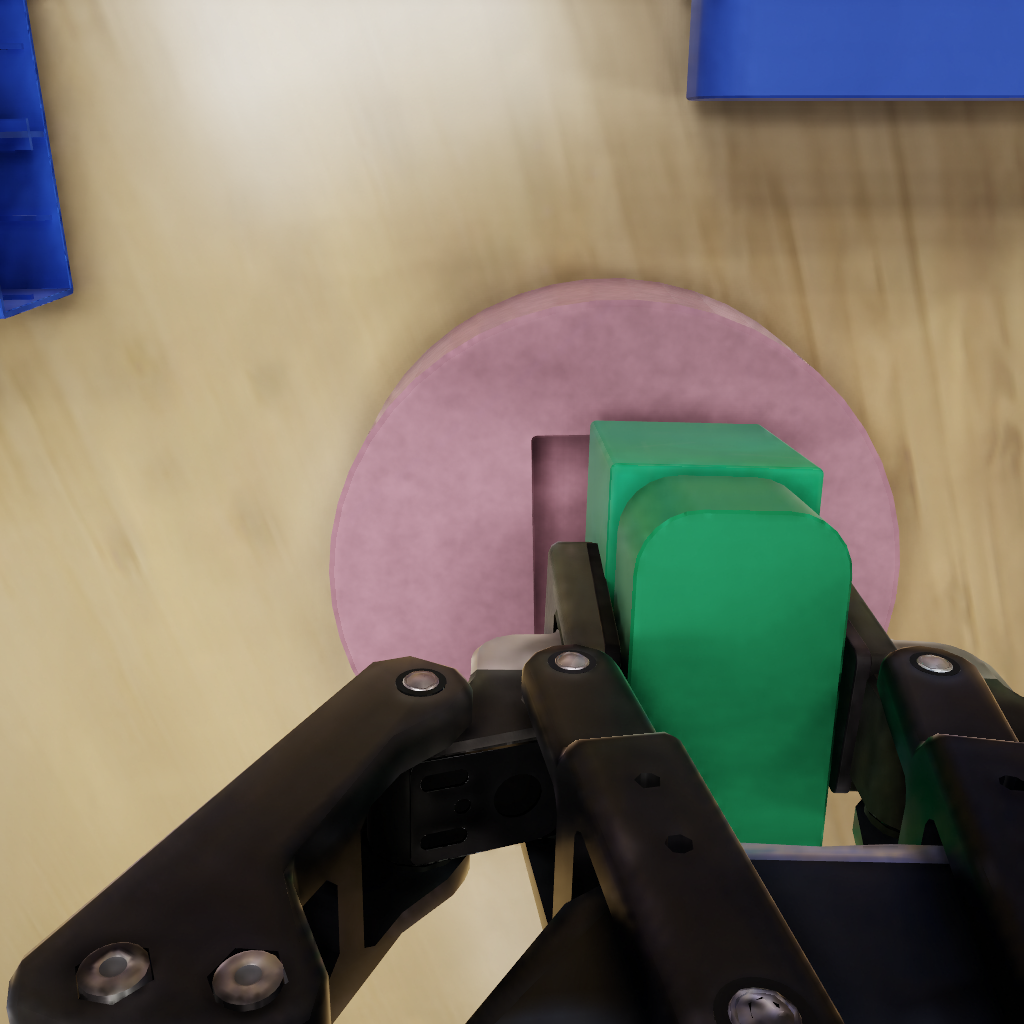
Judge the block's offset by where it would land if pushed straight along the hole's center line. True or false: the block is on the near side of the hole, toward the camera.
True
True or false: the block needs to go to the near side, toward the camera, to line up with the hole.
False
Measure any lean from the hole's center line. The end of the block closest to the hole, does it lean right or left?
It leans left.
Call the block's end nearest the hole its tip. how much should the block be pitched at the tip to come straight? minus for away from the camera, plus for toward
+6°
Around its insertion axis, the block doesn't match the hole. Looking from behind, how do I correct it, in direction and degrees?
Counter-clockwise by 3°
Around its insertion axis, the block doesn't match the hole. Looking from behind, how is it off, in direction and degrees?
Clockwise by 3°
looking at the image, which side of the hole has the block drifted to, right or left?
right
